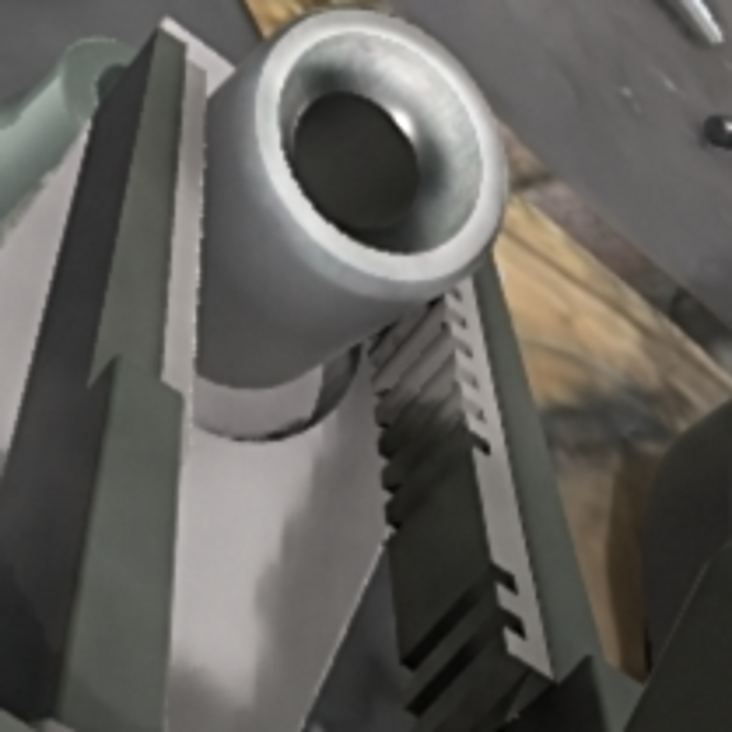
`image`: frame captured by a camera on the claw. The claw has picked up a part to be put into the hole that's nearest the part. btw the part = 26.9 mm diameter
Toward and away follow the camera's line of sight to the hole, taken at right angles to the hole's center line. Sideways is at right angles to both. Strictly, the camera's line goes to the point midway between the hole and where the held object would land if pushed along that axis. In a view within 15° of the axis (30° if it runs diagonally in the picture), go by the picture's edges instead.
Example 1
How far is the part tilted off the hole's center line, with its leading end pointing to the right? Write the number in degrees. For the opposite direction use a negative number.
-5
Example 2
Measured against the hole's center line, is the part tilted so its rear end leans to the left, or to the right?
right
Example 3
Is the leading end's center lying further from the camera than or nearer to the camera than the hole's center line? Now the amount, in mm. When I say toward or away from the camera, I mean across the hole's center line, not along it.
2 mm further
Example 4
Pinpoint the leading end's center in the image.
[235, 253]
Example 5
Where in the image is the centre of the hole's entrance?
[235, 294]
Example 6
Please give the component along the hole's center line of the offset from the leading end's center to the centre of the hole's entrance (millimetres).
1
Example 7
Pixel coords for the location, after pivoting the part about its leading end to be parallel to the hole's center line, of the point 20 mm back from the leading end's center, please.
[306, 174]
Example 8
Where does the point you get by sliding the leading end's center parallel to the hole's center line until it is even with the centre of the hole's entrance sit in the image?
[230, 258]
